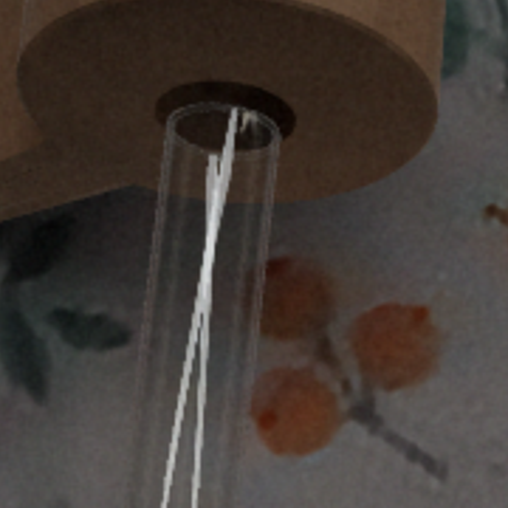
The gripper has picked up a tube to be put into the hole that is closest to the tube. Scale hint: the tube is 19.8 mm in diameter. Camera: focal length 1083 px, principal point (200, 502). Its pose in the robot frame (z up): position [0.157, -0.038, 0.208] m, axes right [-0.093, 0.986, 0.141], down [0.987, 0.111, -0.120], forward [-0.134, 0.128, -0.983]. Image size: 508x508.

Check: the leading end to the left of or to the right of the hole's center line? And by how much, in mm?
0.0 mm

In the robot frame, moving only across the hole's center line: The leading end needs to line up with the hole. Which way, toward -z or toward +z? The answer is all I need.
+z

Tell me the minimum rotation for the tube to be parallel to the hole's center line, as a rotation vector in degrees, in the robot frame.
[0, -2, 1]

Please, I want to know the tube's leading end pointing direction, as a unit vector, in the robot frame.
[-1.00, 0.02, 0.03]

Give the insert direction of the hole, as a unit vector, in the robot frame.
[-1.00, 0.00, 0.00]

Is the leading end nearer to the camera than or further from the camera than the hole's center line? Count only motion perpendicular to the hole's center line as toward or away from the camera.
Further

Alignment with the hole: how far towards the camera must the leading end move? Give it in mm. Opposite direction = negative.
+1.7

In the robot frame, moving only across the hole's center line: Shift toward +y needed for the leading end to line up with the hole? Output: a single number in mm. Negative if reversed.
-0.2
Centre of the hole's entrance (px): (225, 118)
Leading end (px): (223, 129)
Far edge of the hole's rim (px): (222, 150)
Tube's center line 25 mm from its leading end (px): (207, 270)
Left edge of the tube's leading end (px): (166, 122)
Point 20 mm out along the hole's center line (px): (214, 230)
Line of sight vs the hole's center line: 62.7°
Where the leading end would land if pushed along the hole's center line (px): (224, 122)
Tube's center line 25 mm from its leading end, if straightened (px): (210, 269)
